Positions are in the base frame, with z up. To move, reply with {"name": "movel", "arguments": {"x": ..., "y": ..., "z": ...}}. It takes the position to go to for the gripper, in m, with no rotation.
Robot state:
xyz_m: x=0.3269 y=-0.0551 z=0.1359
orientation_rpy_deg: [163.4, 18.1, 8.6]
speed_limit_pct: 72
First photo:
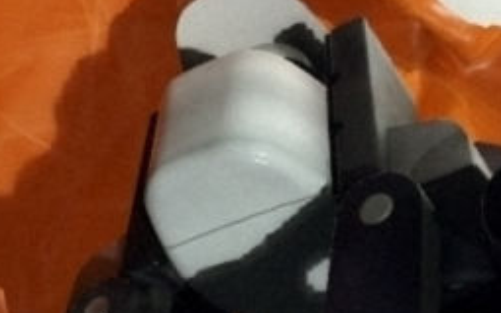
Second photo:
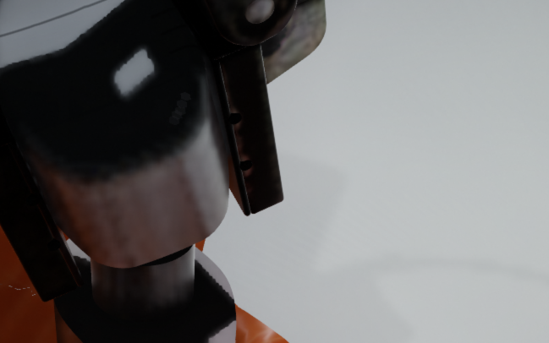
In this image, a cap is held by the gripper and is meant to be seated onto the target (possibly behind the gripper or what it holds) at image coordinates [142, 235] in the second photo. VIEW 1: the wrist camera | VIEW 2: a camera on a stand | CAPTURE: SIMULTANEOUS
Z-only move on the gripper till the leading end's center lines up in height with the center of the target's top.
{"name": "movel", "arguments": {"x": 0.3269, "y": -0.0551, "z": 0.1178}}

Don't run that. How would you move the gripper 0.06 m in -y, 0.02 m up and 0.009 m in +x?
{"name": "movel", "arguments": {"x": 0.3359, "y": -0.1151, "z": 0.1559}}
